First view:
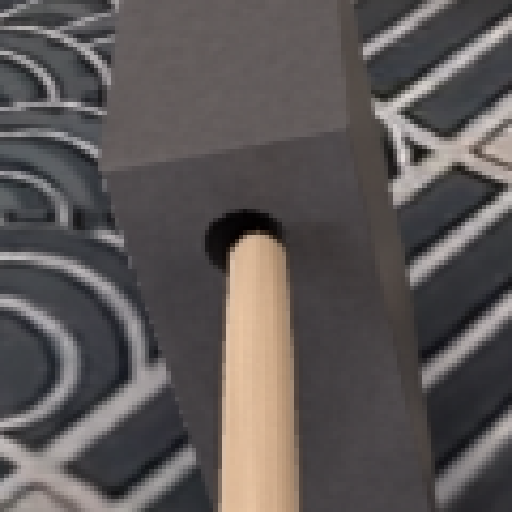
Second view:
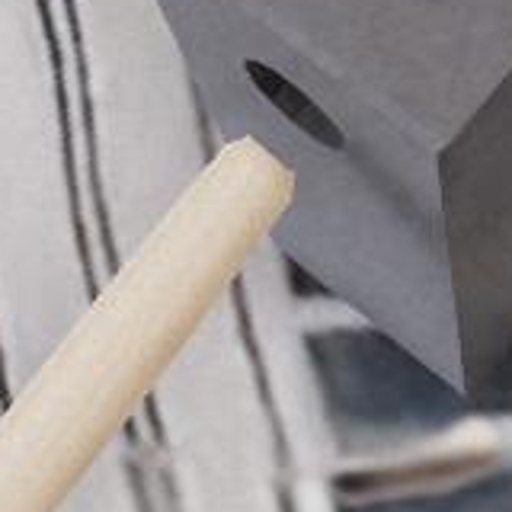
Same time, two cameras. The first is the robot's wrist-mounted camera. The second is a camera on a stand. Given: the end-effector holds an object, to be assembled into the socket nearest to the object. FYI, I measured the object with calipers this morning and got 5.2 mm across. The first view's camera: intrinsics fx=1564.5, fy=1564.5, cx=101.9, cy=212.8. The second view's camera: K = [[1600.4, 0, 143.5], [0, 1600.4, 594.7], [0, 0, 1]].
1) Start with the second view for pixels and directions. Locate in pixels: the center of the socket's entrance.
(295, 106)
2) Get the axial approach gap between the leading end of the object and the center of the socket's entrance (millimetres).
3
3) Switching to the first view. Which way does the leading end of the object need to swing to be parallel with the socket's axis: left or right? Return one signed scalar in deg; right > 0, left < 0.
0
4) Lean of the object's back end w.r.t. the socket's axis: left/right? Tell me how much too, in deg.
0°
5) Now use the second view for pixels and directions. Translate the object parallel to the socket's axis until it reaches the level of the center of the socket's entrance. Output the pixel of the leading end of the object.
(311, 107)
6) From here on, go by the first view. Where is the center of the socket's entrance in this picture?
(246, 243)
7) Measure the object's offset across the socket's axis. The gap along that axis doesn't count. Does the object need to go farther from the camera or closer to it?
Farther from the camera, by 2 mm.
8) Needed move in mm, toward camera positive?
-2 mm
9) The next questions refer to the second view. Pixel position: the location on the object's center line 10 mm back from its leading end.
(141, 322)
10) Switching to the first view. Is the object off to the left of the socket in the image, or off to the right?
It's off to the right.
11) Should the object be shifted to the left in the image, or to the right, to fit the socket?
It should be shifted to the left.
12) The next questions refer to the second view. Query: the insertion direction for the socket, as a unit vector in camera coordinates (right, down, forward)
[0.64, -0.76, -0.08]
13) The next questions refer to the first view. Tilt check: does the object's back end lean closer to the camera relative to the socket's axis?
no
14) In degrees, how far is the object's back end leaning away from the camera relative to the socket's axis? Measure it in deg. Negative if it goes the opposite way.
12
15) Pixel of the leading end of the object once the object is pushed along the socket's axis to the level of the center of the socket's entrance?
(257, 222)
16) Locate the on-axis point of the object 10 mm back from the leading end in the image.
(258, 356)
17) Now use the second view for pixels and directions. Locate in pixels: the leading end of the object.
(272, 155)
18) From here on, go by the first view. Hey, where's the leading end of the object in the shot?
(258, 246)
